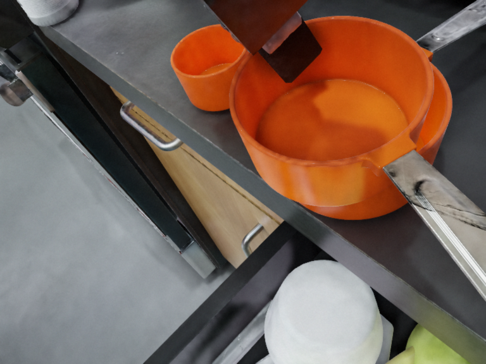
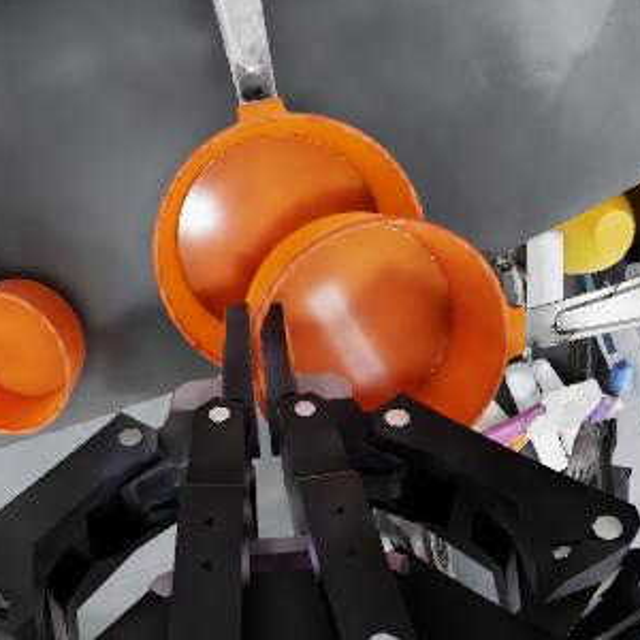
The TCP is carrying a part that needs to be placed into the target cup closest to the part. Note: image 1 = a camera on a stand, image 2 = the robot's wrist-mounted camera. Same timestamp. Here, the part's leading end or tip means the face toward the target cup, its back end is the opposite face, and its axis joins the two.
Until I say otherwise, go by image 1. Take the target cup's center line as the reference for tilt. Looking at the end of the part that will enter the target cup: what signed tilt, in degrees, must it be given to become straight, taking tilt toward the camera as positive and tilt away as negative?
3°
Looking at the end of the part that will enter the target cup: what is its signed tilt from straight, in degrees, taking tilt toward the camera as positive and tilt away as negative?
-3°
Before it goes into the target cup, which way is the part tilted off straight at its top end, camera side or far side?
Camera side
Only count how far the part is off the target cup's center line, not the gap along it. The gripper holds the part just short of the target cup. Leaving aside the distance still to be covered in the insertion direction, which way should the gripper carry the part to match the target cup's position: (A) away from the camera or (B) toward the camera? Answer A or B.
A
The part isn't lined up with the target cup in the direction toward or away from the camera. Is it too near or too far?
Too near
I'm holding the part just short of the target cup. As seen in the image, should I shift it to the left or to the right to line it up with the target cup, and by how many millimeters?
To the right, 10.2 mm
